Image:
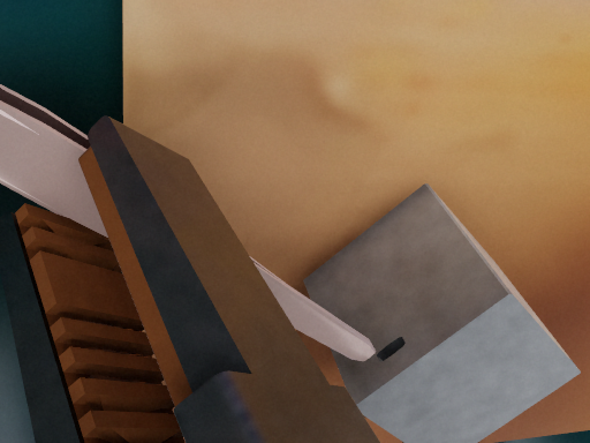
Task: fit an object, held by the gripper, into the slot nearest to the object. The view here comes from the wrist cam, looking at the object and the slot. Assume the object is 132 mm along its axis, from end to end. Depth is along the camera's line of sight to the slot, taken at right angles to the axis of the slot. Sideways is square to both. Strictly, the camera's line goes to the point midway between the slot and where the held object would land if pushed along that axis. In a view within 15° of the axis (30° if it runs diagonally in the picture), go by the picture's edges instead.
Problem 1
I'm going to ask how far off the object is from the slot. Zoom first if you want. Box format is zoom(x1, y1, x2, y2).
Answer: zoom(300, 270, 440, 410)
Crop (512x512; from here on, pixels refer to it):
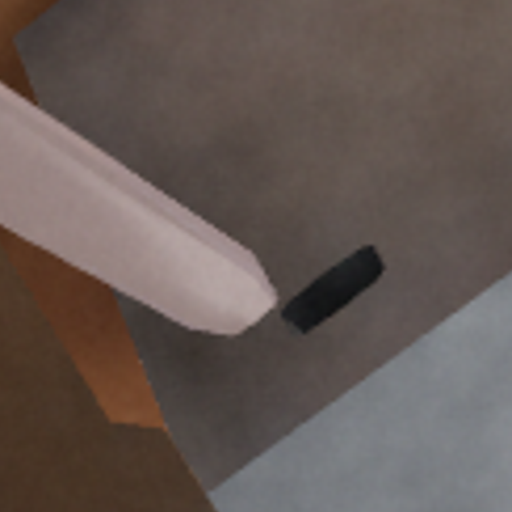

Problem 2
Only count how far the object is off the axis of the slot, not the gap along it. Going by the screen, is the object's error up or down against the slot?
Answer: The error is down on the screen.

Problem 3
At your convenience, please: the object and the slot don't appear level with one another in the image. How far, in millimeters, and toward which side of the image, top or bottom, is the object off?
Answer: Toward the bottom, 3.7 mm

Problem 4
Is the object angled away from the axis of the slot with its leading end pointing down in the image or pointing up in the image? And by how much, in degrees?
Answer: 4.0 deg up

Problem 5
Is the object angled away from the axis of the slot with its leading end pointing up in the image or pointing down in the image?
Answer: up

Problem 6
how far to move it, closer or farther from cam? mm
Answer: closer, 0.9 mm

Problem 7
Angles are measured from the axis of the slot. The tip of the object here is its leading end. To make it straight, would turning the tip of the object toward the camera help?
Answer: Yes

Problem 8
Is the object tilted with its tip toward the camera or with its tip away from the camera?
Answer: It's tilted 4.5° with its tip away from the camera.

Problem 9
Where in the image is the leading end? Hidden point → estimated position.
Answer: (249, 308)

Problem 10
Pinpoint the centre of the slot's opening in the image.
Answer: (332, 291)

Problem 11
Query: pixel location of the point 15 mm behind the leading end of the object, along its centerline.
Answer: (96, 214)

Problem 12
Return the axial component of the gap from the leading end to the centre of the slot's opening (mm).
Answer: 3.7

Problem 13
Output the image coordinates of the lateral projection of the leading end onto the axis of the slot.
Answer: (298, 263)

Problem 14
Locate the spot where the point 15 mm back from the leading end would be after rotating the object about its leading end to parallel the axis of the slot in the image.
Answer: (96, 188)
